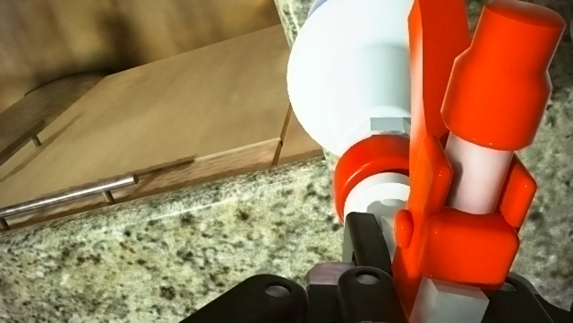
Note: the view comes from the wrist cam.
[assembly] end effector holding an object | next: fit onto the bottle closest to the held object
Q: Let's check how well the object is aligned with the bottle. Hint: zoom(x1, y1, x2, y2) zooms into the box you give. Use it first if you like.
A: zoom(240, 0, 550, 310)
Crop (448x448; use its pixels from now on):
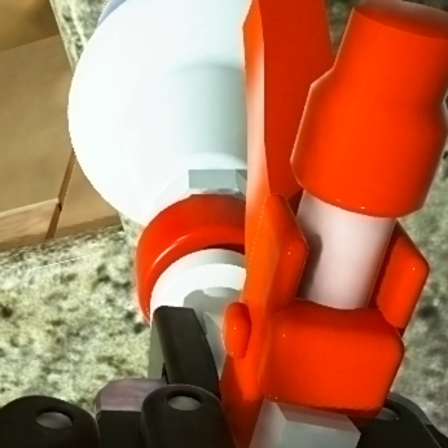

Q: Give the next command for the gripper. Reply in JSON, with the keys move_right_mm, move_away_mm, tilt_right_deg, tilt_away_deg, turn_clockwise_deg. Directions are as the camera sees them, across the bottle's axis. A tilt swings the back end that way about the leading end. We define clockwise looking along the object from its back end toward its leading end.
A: {"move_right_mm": 1.2, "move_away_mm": -3.2, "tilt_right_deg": -4, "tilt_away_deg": -4, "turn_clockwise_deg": 0}
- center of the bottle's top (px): (211, 239)
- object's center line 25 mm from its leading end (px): (220, 323)
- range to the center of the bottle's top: 20.4 cm
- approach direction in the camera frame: [0.11, -0.44, 0.89]
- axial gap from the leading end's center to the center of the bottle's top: 2.6 mm
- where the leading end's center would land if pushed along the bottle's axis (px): (207, 252)
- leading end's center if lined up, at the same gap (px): (212, 245)
